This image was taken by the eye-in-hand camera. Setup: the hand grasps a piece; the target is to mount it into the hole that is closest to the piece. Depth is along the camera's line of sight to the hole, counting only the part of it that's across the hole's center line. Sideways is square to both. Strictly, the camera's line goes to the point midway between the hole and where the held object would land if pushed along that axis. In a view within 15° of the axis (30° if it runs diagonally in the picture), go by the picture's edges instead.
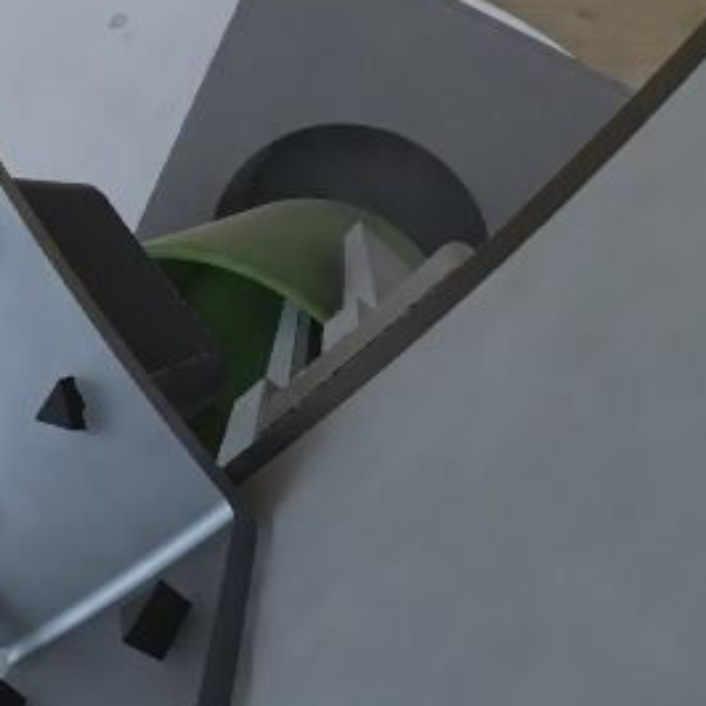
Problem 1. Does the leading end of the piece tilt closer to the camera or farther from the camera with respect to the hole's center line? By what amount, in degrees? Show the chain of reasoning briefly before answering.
If it were straight, the piece would be seen about 27° from end-on
It's seen about 21° from end-on
Its back end leans 27 - 21 = 6° closer to the camera, so its leading end points farther from the camera
Answer: farther, 6°

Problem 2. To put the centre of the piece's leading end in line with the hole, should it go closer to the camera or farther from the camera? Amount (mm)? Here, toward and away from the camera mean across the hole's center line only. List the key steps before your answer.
Leading end at (311, 337), hole at (345, 266)
Gap along the axis ≈ 8.2 mm
Pushed straight in, it lands at (319, 326)
Its miss has a component of 65.2 px farther from the camera
Scale that way ≈ 3.31 px/mm
Offset = 65.2 / 3.31 = 19.7 mm
Answer: closer, 19.7 mm

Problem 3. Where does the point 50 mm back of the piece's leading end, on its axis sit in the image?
(253, 395)

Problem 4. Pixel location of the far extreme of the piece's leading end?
(240, 438)

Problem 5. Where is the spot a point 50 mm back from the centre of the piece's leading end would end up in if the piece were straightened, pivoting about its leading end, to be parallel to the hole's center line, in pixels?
(253, 424)

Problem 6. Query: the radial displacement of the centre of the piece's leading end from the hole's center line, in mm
19.9 mm
